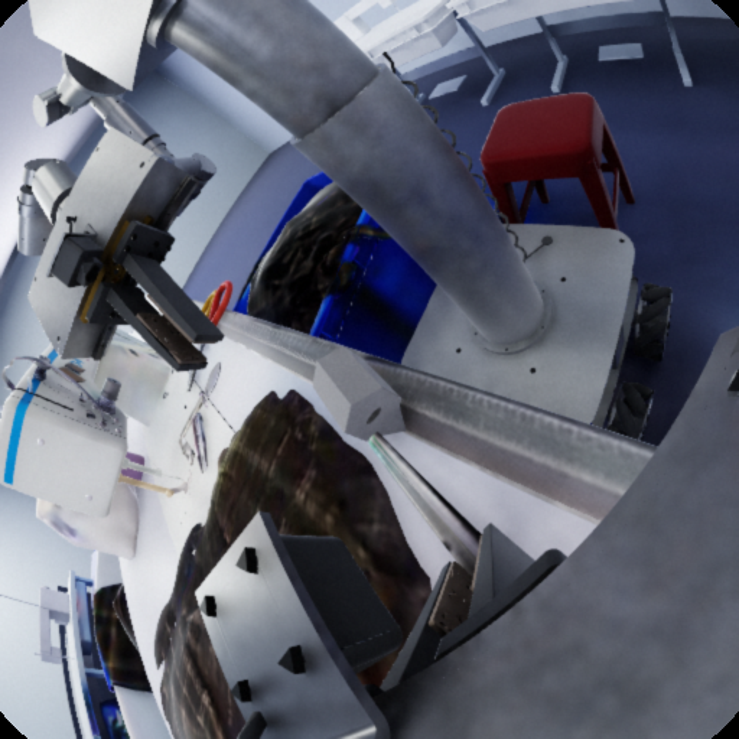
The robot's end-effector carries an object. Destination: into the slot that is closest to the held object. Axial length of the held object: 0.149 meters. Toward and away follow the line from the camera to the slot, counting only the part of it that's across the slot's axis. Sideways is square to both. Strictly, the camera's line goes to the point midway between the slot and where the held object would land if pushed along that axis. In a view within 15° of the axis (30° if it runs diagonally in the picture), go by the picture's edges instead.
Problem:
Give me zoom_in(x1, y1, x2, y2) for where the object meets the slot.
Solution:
zoom_in(290, 380, 440, 530)
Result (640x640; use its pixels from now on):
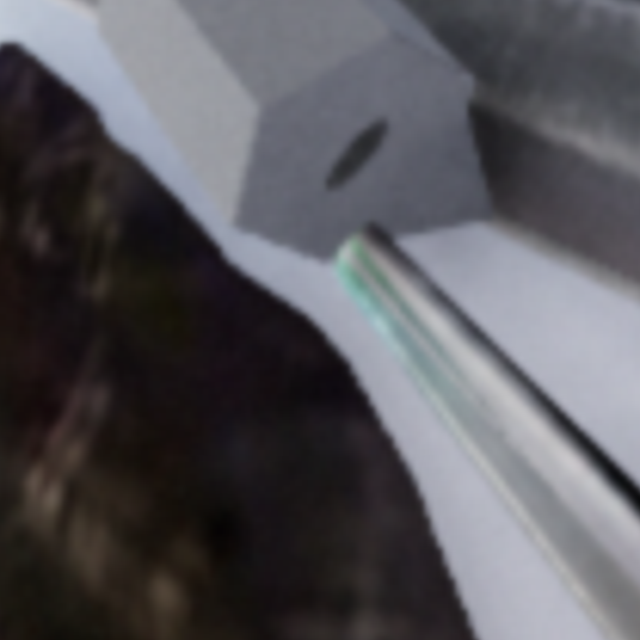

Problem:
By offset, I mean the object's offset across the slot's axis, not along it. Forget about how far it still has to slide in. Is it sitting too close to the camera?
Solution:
No

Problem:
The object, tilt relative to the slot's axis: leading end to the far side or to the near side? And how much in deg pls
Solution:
3 degrees to the near side

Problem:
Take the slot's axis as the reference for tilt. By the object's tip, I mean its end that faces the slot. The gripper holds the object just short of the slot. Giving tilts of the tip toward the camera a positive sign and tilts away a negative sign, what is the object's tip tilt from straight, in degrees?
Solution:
+3°

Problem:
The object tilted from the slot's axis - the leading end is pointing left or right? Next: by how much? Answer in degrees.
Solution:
1 degree left

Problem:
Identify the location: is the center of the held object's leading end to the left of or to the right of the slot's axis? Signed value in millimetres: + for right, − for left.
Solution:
-7.1

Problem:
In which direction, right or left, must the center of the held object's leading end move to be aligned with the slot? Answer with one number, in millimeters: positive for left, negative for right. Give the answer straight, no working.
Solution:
-7.1

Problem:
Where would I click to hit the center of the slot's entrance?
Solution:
[357, 155]

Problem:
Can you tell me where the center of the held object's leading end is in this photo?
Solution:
[349, 241]

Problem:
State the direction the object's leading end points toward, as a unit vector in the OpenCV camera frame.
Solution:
[-0.52, -0.51, 0.69]

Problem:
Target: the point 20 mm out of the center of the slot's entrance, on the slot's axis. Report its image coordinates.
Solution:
[446, 261]

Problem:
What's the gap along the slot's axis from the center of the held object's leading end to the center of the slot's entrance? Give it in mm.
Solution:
7.3 mm

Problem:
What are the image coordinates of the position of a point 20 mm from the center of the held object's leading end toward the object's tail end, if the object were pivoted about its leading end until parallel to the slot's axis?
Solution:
[439, 355]

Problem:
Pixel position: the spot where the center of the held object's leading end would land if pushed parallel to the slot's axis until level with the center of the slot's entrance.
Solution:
[319, 203]

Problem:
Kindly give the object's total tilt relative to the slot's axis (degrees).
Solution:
3
